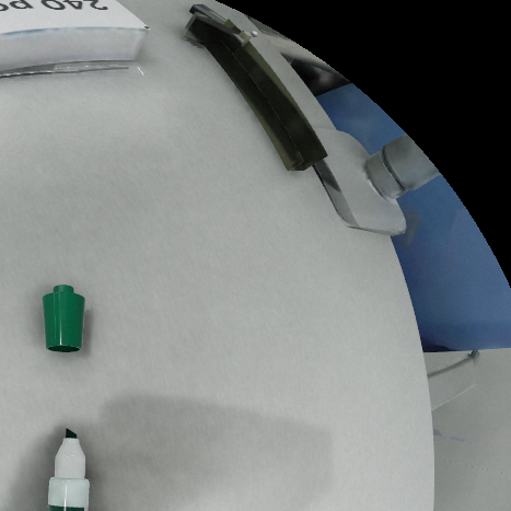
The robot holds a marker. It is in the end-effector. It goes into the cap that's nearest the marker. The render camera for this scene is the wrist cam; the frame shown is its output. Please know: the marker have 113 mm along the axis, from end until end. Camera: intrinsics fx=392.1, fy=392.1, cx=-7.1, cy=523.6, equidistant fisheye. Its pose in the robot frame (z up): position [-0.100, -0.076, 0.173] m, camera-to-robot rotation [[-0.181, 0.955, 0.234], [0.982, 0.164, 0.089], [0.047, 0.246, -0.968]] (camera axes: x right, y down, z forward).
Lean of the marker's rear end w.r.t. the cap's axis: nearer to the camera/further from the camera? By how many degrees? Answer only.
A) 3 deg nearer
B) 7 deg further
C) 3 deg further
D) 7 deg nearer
D
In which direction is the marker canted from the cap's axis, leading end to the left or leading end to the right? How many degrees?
0 deg
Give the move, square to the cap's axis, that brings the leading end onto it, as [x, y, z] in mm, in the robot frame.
[0.6, -3.6, 3.1]
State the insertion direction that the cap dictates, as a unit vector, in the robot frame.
[-0.99, -0.17, 0.00]
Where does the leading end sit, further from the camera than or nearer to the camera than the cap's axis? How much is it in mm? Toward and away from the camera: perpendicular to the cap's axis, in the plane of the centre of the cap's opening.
Hard to tell from this view: somewhere between 2.0 mm further and 13.0 mm further. I'd look again from closer, or from another side.
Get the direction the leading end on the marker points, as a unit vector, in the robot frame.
[-0.98, -0.14, -0.12]
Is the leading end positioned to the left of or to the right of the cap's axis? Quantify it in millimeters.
2.9 mm right
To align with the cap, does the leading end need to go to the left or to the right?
Left
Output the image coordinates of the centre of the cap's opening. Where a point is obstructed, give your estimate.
(63, 348)
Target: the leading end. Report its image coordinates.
(69, 428)
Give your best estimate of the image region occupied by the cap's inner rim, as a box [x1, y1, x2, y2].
[48, 345, 79, 351]
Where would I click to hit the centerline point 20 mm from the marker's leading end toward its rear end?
(67, 474)
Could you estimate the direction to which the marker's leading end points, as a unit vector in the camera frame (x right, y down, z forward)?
[0.04, -0.99, -0.13]
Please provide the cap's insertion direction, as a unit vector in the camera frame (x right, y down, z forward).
[0.01, -0.97, -0.25]
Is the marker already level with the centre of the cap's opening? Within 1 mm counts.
No
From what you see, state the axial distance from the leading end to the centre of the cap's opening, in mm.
34.1
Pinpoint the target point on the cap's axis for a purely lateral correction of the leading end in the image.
(62, 427)
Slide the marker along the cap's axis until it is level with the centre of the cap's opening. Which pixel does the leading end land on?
(70, 350)
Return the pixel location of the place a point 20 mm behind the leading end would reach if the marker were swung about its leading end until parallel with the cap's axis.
(67, 473)
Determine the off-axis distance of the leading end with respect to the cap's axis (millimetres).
4.8
